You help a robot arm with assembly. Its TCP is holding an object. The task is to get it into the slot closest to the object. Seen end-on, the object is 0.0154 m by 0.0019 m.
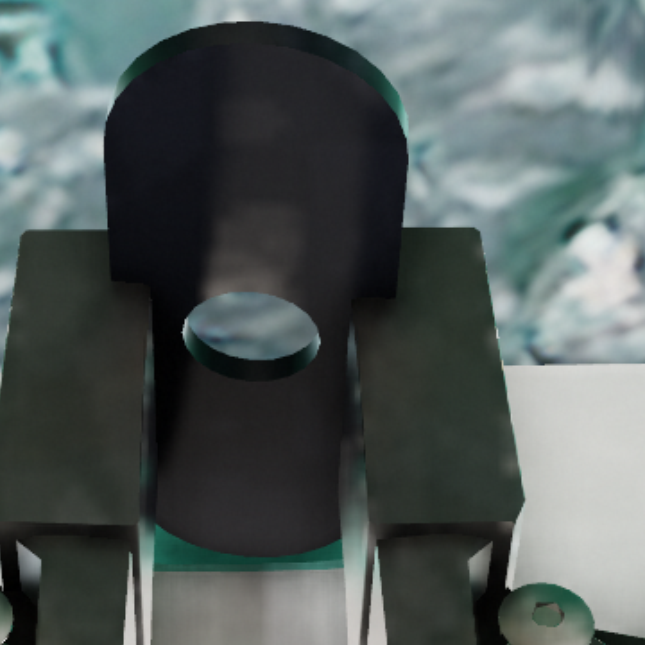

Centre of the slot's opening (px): (235, 530)
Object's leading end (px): (248, 545)
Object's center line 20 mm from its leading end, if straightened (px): (252, 336)
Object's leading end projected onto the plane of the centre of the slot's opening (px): (248, 555)
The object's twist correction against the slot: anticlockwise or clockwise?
The twist correction is anticlockwise.
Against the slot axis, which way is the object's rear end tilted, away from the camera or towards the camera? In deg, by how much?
0.4 deg towards
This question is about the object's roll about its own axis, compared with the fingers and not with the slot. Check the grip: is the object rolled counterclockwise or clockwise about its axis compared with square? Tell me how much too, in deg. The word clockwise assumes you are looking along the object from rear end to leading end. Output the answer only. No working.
5.1 deg clockwise
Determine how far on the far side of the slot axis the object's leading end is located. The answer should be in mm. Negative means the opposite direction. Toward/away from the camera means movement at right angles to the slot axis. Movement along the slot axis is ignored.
-1.9
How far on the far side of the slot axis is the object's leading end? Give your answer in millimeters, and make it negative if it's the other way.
-1.9
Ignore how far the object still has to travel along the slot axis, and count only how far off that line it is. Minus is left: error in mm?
0.8 mm
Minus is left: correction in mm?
-0.8 mm
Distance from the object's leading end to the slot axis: 2.0 mm
